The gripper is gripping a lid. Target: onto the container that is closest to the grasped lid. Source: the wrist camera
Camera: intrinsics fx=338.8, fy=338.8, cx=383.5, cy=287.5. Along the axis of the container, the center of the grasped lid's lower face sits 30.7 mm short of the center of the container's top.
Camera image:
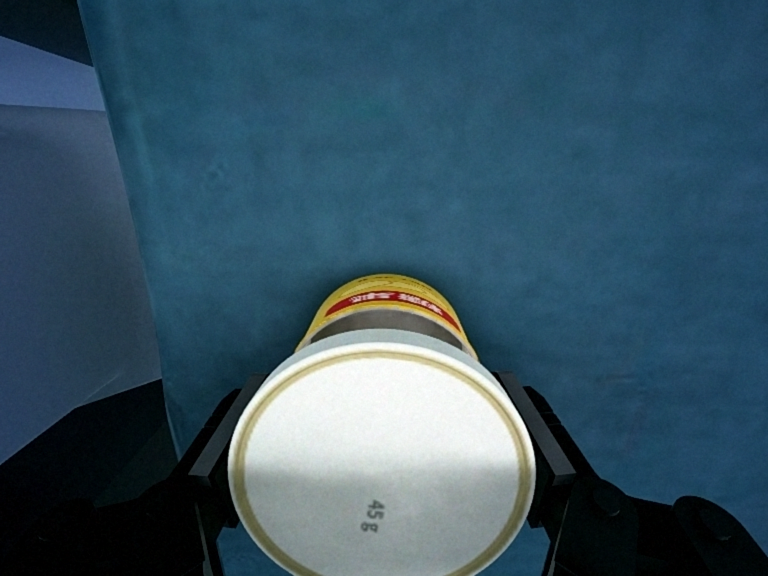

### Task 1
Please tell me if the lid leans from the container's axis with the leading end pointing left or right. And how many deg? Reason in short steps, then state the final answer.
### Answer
Leading end at (381, 459)
10 mm back along its center line: (380, 490)
If it were straight, that would be at (380, 493)
The difference has a component of 0.0 px left
At about 4.13 px/mm, that's 0.0 / 4.13 = 0.0 mm
Its back end leans asin(0.0 / 10) = 0° that way
Answer: 0°
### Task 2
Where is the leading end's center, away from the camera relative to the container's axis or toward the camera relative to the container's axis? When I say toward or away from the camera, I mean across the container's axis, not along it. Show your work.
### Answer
Leading end at (381, 459), container at (384, 397)
Gap along the axis ≈ 30.7 mm
Pushed straight on, it lands at (383, 389)
Its miss has a component of 8.1 px toward the camera
Scale that way ≈ 2.35 px/mm
Offset = 8.1 / 2.35 = 3.4 mm
Answer: Toward
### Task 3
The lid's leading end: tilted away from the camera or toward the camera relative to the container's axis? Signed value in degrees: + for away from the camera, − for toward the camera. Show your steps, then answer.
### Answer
Leading end at (381, 459)
10 mm back along its center line: (380, 490)
If it were straight, that would be at (380, 493)
The difference has a component of 2.9 px toward the camera
At about 3.07 px/mm, that's 2.9 / 3.07 = 0.9 mm
Its back end leans asin(0.9 / 10) = 5° that way, so its leading end points away from the camera
Answer: 5
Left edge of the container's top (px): (284, 394)
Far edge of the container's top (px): (381, 474)
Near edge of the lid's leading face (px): (385, 328)
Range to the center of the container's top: 12.8 cm
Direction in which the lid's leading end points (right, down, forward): [0.02, -0.24, 0.97]
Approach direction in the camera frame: [0.02, -0.33, 0.94]
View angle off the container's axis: 37°
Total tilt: 5°
